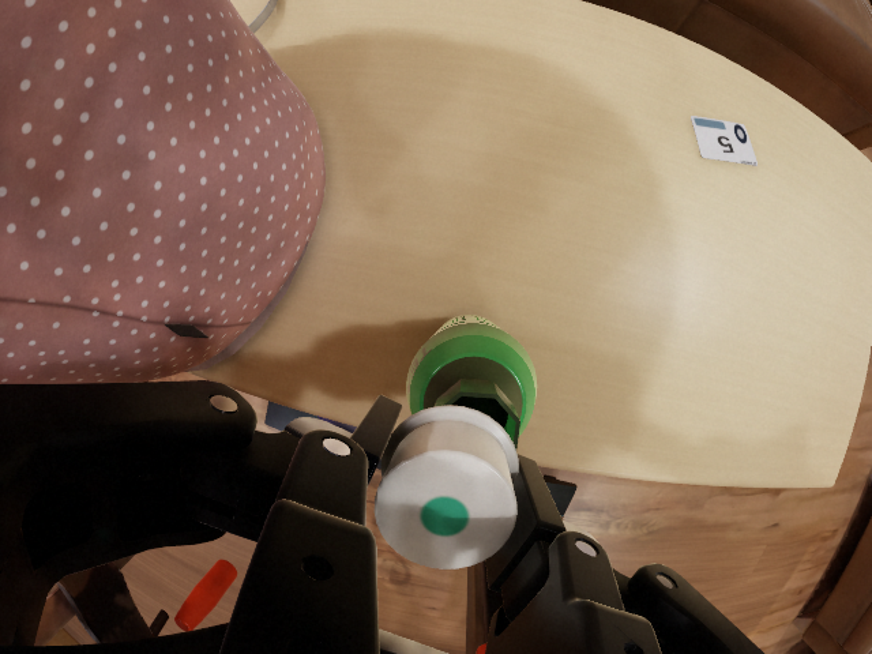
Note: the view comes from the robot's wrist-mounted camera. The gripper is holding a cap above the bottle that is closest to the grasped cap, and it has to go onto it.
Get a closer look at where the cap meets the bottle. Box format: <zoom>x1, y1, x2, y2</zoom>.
<zoom>320, 330, 580, 590</zoom>
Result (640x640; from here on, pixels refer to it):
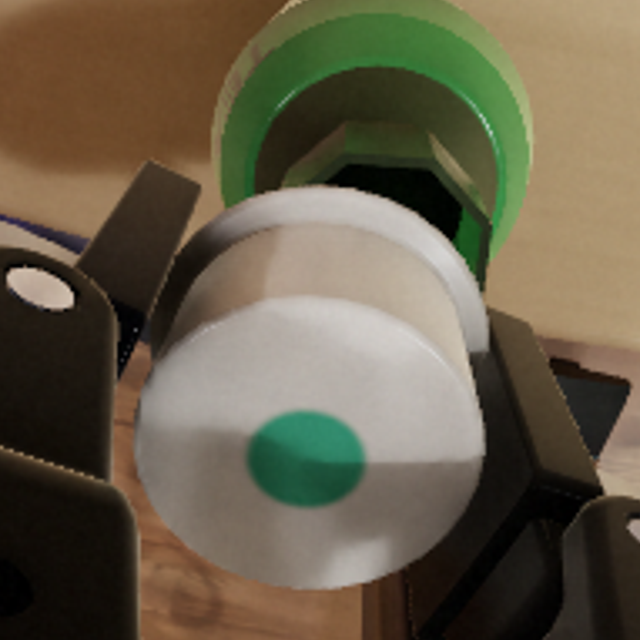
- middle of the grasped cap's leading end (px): (318, 344)
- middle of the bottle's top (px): (381, 259)
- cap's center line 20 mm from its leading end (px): (307, 439)
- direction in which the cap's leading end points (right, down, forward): [0.08, -0.06, 0.99]
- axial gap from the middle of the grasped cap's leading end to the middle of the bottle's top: 19.5 mm
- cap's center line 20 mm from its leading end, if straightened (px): (307, 438)
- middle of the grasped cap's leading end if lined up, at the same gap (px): (385, 320)
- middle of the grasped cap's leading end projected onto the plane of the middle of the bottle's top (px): (325, 280)
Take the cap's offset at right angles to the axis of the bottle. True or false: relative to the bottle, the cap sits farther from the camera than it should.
True
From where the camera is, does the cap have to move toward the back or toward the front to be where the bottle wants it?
front
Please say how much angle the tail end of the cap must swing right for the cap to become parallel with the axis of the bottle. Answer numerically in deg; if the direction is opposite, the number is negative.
0
